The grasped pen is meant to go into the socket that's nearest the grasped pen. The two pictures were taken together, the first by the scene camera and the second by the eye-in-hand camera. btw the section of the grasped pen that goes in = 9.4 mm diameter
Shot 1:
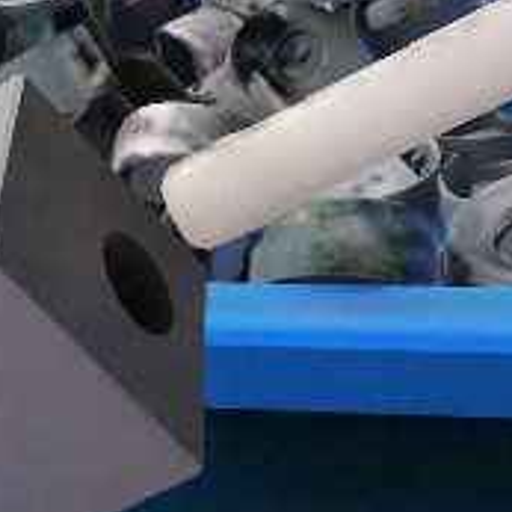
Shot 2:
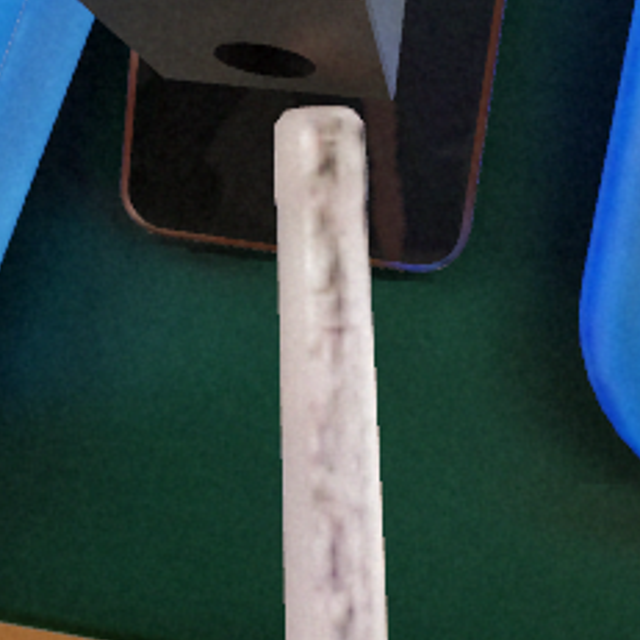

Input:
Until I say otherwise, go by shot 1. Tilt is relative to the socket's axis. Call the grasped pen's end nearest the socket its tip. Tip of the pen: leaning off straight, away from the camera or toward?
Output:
Toward

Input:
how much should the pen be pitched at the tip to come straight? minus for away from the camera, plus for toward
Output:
-12°

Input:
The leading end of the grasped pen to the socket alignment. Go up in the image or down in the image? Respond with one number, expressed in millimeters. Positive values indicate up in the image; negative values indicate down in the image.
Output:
-4

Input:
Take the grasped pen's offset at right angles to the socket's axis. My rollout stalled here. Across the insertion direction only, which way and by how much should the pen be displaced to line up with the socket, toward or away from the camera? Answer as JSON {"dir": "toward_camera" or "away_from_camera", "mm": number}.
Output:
{"dir": "toward_camera", "mm": 5}

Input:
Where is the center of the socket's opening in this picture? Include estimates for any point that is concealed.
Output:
(138, 283)

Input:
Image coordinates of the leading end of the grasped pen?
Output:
(177, 214)

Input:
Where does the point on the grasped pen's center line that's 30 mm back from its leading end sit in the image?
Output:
(459, 72)

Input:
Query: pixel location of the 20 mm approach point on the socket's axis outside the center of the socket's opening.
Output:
(314, 187)

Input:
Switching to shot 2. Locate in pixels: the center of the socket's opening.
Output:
(264, 61)

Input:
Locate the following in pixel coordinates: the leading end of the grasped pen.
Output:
(318, 110)

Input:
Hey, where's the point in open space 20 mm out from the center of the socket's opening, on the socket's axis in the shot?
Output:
(228, 260)

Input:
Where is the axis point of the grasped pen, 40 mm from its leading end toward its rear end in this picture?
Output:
(332, 574)

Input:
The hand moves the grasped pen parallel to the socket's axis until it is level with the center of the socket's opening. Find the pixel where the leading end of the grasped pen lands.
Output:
(325, 65)

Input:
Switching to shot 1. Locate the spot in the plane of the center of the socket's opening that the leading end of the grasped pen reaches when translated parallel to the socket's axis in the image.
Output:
(138, 236)

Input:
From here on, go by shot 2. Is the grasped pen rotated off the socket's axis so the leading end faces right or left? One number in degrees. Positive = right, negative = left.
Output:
-11

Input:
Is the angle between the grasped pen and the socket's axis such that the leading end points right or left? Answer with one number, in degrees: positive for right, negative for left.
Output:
-11

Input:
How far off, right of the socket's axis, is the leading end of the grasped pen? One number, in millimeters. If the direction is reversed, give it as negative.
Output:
6

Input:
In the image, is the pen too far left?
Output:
No
